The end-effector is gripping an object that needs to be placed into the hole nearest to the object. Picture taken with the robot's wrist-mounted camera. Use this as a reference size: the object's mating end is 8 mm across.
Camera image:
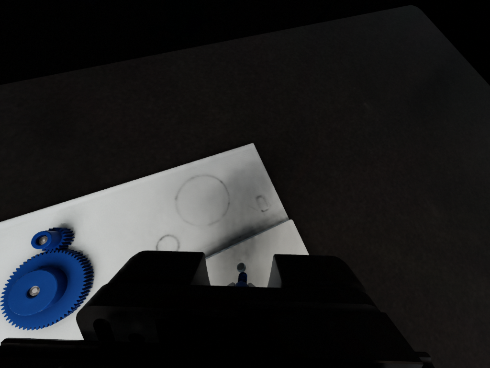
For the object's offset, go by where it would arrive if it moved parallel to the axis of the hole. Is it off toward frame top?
No

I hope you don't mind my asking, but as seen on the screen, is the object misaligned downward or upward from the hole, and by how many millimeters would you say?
Downward, 4.4 mm

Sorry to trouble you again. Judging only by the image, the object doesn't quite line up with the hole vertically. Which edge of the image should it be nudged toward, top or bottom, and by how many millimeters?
Top, 4.4 mm

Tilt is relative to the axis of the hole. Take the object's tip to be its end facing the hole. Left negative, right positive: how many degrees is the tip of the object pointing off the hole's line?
12°

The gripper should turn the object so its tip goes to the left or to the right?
So the tip goes to the left.

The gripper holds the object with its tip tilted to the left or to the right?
The tip is tilted to the right.

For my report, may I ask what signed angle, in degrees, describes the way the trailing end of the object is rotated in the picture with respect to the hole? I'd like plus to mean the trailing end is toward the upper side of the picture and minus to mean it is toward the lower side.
-20°

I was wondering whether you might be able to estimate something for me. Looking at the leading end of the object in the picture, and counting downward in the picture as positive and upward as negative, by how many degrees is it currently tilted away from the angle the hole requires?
-20°
